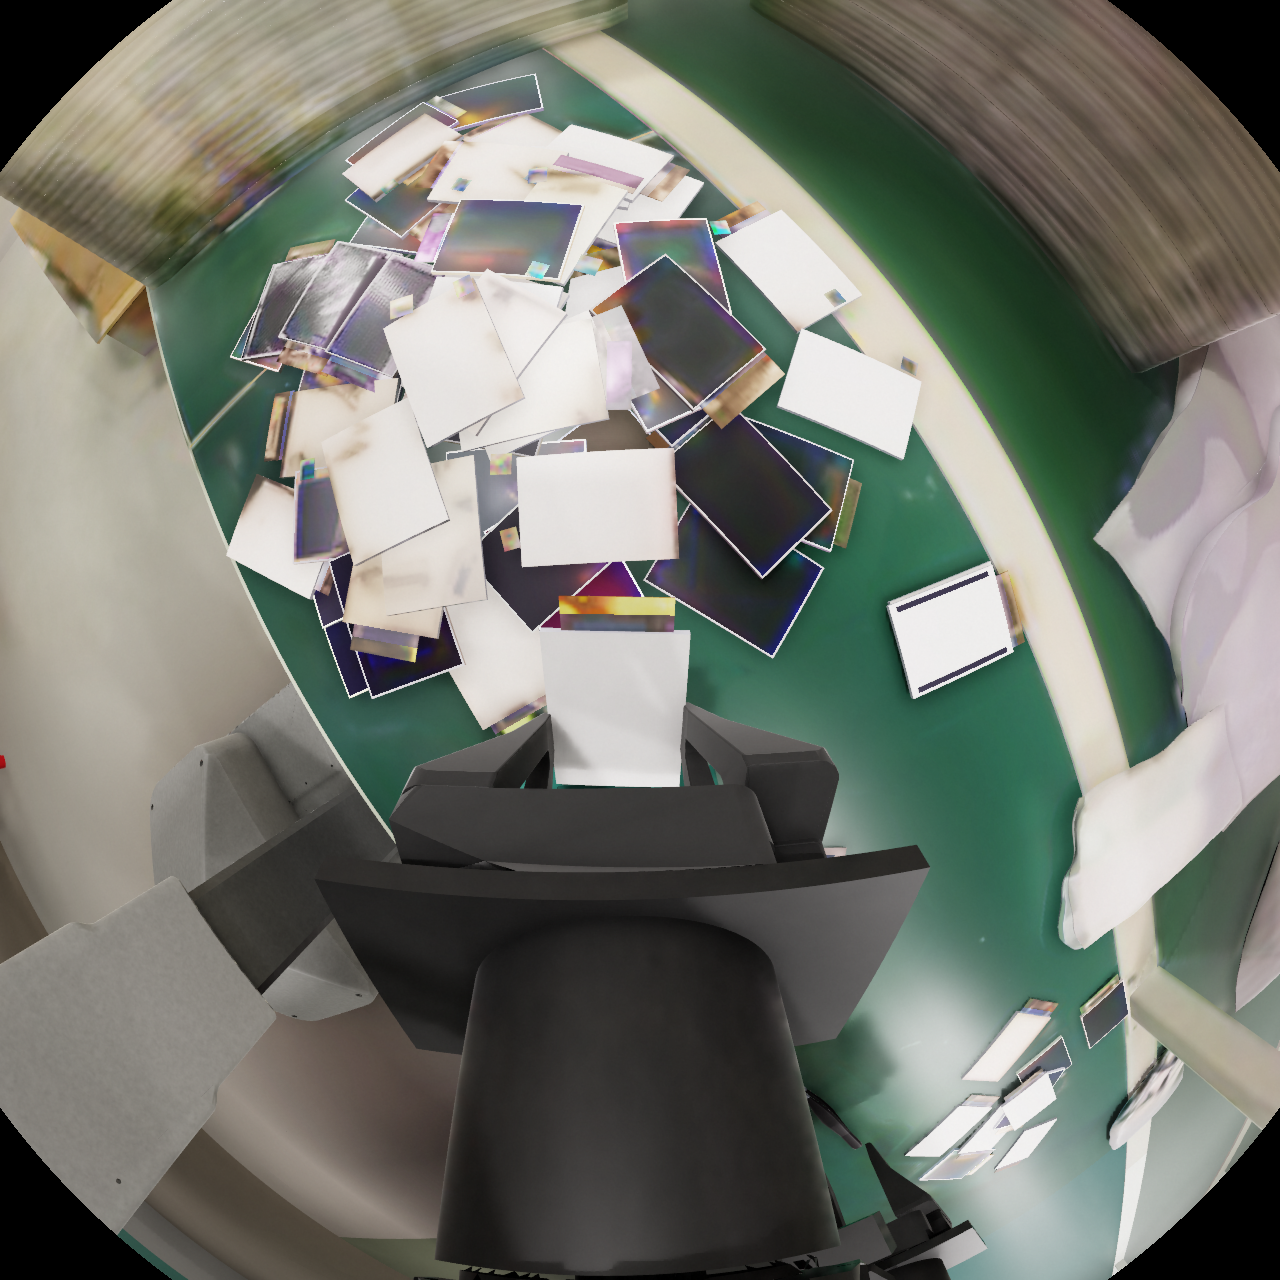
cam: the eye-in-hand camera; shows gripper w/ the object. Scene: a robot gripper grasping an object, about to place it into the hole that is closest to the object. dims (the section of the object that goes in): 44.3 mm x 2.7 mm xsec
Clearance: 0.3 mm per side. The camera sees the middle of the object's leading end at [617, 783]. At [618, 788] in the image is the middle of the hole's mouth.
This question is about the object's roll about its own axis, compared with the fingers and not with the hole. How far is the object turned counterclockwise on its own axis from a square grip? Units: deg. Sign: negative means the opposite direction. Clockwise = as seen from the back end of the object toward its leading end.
-4
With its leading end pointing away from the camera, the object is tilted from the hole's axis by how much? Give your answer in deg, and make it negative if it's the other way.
11
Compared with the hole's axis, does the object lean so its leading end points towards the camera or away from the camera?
away
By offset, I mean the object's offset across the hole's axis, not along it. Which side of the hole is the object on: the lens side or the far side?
the lens side
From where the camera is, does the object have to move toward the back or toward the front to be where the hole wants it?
back
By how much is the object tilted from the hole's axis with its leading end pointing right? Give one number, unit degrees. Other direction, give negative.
-1
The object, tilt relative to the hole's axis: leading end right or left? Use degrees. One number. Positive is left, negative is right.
1
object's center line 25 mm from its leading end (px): [616, 731]
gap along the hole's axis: 4.1 mm
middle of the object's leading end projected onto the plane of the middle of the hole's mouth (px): [617, 793]
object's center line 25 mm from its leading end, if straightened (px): [615, 723]
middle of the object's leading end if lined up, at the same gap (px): [617, 779]
